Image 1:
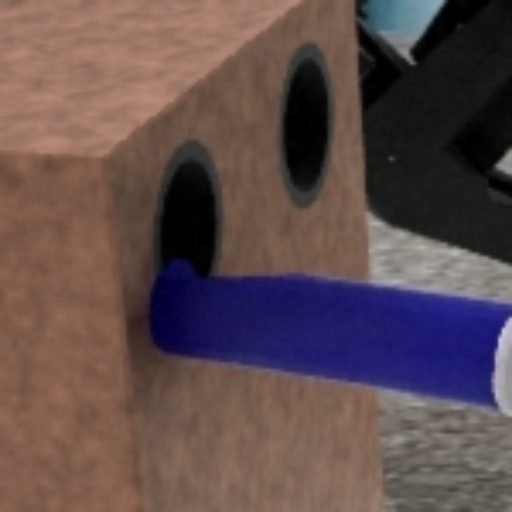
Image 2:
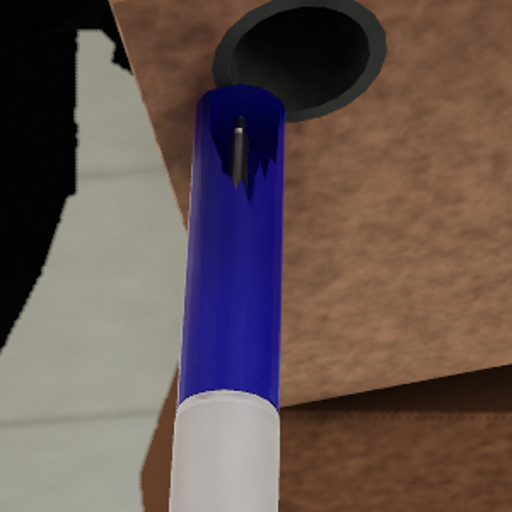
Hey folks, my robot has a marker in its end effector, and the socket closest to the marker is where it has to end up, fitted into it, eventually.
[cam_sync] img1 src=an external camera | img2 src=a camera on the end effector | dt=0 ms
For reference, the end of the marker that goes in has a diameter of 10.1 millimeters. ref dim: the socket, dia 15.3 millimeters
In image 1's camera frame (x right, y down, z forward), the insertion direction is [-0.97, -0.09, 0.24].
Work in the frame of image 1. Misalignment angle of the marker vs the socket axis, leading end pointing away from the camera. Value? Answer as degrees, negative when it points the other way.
8
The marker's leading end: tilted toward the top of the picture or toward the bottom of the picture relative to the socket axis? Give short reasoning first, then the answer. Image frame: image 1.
Leading end at (174, 305)
30 mm back along its center line: (439, 345)
If it were straight, that would be at (456, 326)
The difference has a component of 19.4 px toward the bottom of the picture
At about 10.2 px/mm, that's 19.4 / 10.2 = 1.9 mm
Its back end leans asin(1.9 / 30) = 4° that way, so its leading end points toward the top of the picture
=> up
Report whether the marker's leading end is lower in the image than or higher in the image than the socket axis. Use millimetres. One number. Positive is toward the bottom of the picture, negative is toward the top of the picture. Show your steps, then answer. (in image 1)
Leading end at (174, 305), socket at (189, 233)
Gap along the axis ≈ 0.9 mm
Pushed straight in, it lands at (166, 304)
Its miss has a component of 73.0 px toward the bottom of the picture
Scale that way ≈ 9.77 px/mm
Offset = 73.0 / 9.77 = 7.5 mm
=> 7.5
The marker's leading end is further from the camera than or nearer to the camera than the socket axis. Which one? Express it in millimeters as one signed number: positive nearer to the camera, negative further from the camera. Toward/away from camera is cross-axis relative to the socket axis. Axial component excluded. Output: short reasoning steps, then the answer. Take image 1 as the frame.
Image 1: leading end at (174, 305), socket at (189, 233)
Image 2: leading end at (240, 113), socket at (299, 61)
Let g be the gap along the axis, d the offset away from image 1's camera, and s the offset downward in image 1
s ≈ 7.5 mm
In image 1 it looks -1.1 mm out along the axis: 0.93 g + 0.37 d - 0.01 s = -1.1
In image 2 it looks -7.6 mm across the axis (right is positive): 0.92 d - 0.39 s = -7.6
Solving: g = 0.9 mm, d = -5.1 mm
=> 5.1
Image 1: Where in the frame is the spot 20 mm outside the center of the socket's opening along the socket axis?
(372, 245)
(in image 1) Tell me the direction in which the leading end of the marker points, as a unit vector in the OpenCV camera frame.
[-0.91, -0.16, 0.37]
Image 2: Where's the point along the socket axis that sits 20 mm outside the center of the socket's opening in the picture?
(328, 204)
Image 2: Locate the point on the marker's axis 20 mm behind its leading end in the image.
(234, 260)
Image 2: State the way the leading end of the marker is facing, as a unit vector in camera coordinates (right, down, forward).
[0.05, -0.88, 0.47]
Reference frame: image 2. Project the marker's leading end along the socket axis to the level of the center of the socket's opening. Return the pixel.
(239, 107)
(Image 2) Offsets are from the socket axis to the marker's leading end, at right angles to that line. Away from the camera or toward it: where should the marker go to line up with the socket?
Toward it
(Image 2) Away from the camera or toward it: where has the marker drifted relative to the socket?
Away from it
